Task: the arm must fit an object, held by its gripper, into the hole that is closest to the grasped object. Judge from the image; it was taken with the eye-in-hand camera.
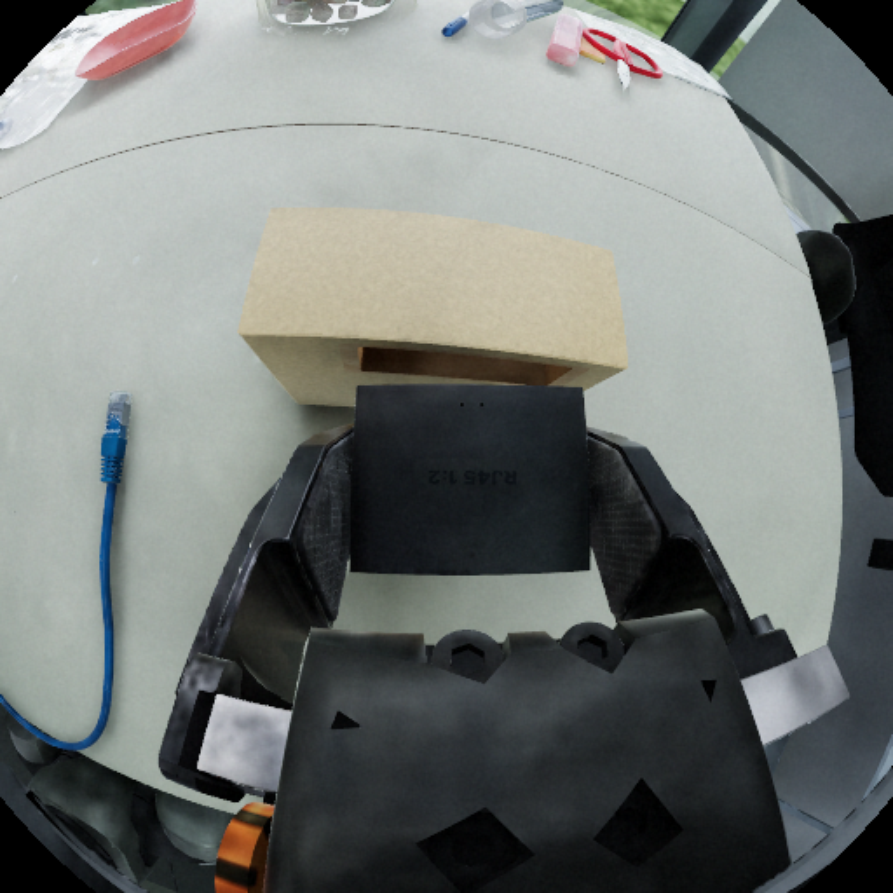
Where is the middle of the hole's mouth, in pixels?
[463, 367]
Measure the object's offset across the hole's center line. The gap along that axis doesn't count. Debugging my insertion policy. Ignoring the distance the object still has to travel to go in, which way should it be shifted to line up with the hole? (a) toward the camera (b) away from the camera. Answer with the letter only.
b
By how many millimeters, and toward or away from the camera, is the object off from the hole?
2.7 mm toward the camera.
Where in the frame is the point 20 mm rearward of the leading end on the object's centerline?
[470, 472]
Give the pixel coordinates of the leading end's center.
[469, 396]
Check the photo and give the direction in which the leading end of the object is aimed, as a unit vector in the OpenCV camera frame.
[0.01, -0.98, 0.19]
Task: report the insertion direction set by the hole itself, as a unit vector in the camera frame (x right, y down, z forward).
[0.03, -0.99, 0.13]
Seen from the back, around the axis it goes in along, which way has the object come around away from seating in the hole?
Counterclockwise
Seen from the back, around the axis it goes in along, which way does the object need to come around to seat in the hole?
Clockwise
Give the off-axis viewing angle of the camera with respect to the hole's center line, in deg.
71
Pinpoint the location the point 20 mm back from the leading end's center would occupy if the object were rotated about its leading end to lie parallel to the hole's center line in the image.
[467, 472]
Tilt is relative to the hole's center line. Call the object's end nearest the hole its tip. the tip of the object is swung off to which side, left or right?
left
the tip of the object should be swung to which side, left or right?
right
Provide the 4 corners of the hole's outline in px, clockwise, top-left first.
[357, 346], [573, 368], [545, 386], [360, 371]
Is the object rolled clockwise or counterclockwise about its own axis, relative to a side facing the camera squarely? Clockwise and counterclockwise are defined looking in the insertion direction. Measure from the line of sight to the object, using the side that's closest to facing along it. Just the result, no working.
clockwise
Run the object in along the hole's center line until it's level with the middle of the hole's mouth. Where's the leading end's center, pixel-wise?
[470, 364]
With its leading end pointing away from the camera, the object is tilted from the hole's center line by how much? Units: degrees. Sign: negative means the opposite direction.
+3
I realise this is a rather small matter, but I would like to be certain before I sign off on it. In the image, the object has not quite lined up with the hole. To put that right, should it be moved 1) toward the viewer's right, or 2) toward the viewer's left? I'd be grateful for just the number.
2
